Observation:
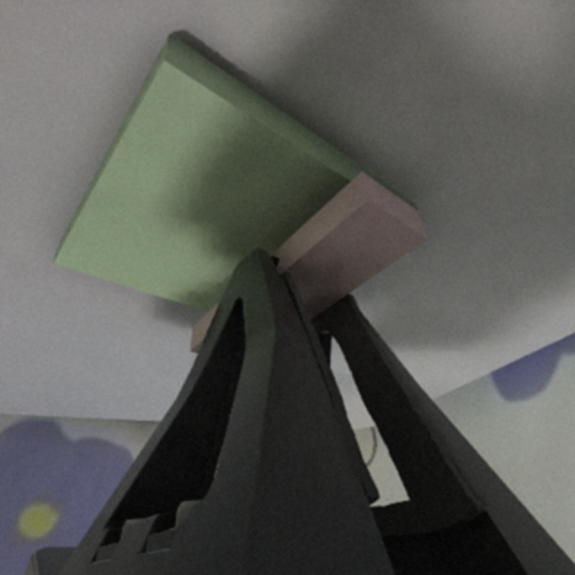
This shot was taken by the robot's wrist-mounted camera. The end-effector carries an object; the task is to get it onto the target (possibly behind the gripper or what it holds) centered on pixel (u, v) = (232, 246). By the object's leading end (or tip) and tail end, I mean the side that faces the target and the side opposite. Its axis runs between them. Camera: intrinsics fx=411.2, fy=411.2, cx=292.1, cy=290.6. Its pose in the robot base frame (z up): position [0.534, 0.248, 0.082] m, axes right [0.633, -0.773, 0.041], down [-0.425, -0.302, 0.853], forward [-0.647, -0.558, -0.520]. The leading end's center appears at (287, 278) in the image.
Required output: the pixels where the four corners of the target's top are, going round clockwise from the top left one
(163, 56), (425, 228), (263, 329), (51, 263)
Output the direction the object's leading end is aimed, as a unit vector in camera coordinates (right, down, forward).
[-0.05, -0.80, 0.59]
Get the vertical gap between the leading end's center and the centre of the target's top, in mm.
9
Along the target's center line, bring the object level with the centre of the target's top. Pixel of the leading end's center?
(286, 251)
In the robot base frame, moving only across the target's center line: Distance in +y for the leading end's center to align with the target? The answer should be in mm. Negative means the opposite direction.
14
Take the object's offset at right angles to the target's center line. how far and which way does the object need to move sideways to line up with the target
16 mm left
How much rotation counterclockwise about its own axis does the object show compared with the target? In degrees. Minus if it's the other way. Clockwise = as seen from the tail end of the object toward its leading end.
0.4
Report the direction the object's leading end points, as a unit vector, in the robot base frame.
[-0.08, -0.05, -1.00]
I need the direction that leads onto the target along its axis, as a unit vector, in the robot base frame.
[0.00, 0.00, -1.00]
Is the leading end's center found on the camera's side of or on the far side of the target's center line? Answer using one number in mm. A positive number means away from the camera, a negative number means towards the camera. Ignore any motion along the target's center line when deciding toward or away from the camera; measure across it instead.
2
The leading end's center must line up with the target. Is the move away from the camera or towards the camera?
towards
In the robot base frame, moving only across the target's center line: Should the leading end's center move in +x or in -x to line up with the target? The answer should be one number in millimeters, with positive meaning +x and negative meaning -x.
-7
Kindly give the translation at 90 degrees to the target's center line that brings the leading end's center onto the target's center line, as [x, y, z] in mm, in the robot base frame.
[-7.3, 14.0, 0.0]
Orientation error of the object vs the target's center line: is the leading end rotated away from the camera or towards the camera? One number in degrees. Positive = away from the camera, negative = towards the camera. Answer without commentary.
5.2
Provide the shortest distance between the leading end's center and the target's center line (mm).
16
